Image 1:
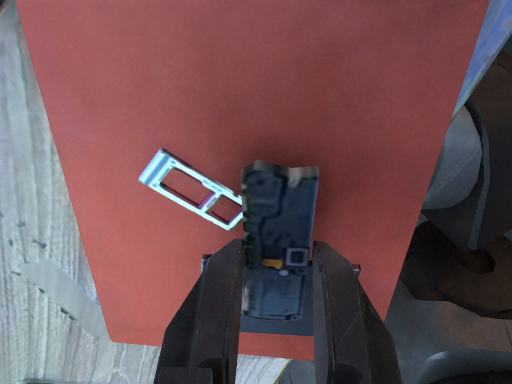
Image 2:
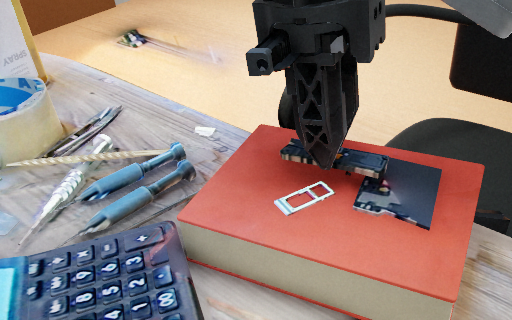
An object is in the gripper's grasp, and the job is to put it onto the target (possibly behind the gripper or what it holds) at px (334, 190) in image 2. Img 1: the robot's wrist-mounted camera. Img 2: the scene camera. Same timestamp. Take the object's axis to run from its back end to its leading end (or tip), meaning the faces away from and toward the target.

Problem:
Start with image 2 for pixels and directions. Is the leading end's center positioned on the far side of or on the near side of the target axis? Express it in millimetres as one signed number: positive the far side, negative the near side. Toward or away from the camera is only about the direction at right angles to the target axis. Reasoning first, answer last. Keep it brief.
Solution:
Image 2: leading end at (332, 159), target at (334, 190)
Image 1: leading end at (275, 247), target at (240, 225)
Let g be the gap along the axis, d the offset away from image 2's camera, and s the offset to the right in image 2
s ≈ -1.2 mm
In image 2 it looks 19.3 mm out along the axis: 0.77 g + 0.63 d = 19.3
In image 1 it looks 11.5 mm across the axis (right is positive): 0.92 d + 0.4 s = 11.5
Solving: g = 14.4 mm, d = 13.0 mm
=> 13.0
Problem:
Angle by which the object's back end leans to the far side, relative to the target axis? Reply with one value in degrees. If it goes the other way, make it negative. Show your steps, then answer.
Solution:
Leading end at (332, 159)
10 mm back along its center line: (333, 146)
If it were straight, that would be at (332, 146)
The difference has a component of 0.2 px to the far side
At about 0.91 px/mm, that's 0.2 / 0.91 = 0.2 mm
Its back end leans asin(0.2 / 10) = 1° that way, so its leading end points to the near side
=> 1
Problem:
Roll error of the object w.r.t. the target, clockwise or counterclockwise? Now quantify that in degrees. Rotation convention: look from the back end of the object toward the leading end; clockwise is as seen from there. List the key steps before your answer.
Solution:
Across its leading end, its midline runs from (283, 149) to (386, 169)
Matched to the target, that would run from (284, 149) to (386, 170)
So it's rolled about 1° counterclockwise
=> counterclockwise, 1°
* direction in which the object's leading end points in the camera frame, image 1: [0.05, -0.64, 0.76]
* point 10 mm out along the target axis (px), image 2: (334, 177)
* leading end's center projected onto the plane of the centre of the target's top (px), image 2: (332, 177)
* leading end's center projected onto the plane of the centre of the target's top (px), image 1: (277, 216)
